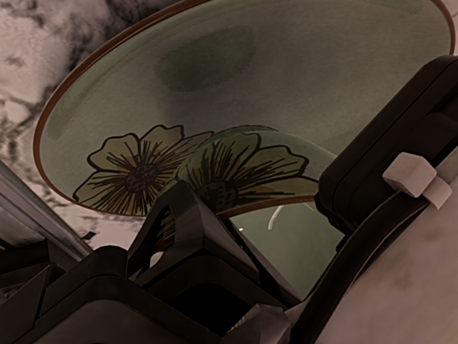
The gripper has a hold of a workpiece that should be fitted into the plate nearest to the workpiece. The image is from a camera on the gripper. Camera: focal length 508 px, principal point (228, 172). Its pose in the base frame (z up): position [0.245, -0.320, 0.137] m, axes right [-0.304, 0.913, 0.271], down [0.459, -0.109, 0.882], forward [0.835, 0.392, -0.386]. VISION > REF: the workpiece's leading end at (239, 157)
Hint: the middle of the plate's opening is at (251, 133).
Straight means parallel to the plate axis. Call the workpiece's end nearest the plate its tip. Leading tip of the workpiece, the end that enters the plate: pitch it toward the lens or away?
Toward the lens
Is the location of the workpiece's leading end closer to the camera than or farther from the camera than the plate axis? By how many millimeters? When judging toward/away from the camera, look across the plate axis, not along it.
farther, 9 mm
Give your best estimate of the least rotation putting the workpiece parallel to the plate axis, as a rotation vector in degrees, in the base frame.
[-8, 9, 0]
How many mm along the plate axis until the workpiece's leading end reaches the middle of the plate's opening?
6 mm
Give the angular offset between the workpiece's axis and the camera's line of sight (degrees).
54.2°
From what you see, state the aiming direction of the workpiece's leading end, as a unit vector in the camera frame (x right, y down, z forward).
[-0.18, -0.80, 0.57]
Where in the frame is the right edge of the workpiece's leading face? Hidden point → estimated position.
(288, 143)
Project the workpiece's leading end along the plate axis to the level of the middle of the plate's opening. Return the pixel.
(236, 147)
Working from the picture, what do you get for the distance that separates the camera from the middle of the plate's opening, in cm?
24.9 cm
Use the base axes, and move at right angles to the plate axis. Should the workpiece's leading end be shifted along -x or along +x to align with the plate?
-x
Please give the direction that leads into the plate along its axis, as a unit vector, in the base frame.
[0.00, 0.00, -1.00]
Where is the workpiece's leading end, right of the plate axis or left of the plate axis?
left
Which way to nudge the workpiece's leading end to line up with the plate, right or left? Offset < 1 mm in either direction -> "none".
right
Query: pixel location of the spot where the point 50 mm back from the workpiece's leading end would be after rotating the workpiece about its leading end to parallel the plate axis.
(269, 250)
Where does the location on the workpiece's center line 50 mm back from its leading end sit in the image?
(261, 245)
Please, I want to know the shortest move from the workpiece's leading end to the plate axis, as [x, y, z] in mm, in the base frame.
[-12.7, 3.6, 0.0]
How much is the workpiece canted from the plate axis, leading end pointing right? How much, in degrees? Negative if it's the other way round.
3.0
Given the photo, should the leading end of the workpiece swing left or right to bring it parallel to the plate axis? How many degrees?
left, 3.0°
